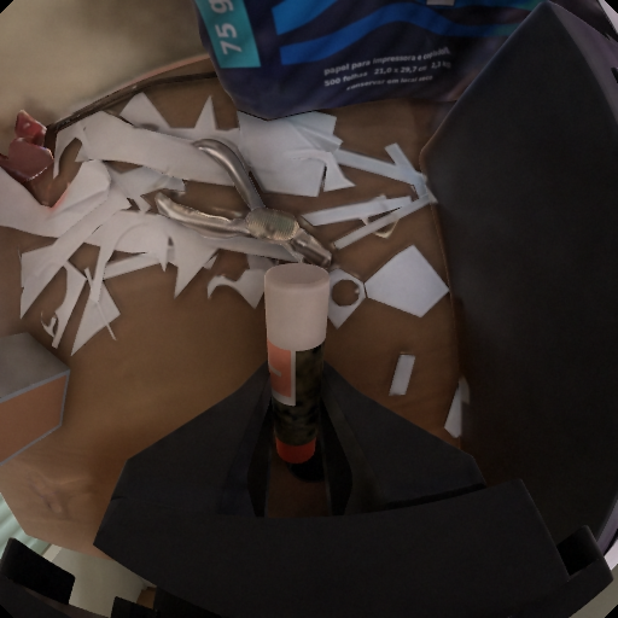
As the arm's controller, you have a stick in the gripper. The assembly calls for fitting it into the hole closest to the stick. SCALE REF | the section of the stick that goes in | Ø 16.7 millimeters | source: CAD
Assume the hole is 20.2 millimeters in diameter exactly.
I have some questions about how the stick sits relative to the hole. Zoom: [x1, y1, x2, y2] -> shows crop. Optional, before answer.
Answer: [180, 360, 370, 550]
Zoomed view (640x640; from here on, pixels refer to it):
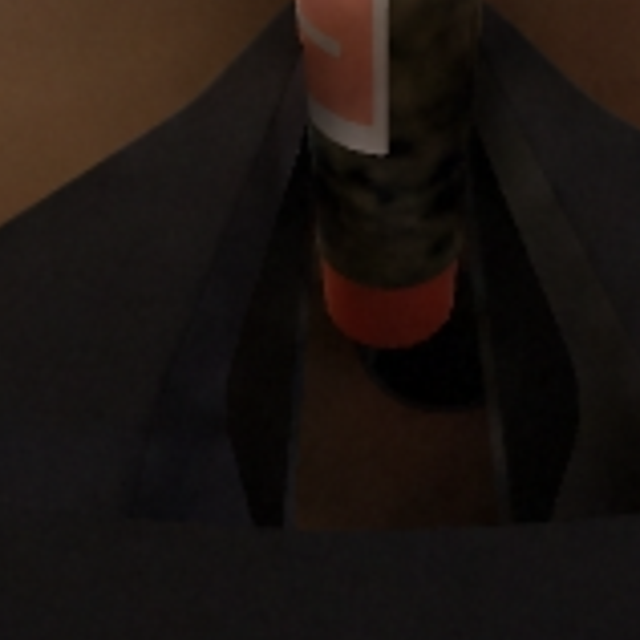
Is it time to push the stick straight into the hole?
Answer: Not yet. Tilt the stick's back end 4 degrees to the near side, pivoting on its leading end. Shift the stick 7.3 mm right and 5.2 mm to the near side. Then guide it straight in.
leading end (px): (389, 299)
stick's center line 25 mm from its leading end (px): (389, 178)
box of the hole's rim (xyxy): [364, 274, 521, 406]
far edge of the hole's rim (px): (444, 273)
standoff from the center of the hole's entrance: 0.9 mm
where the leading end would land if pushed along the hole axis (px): (389, 302)
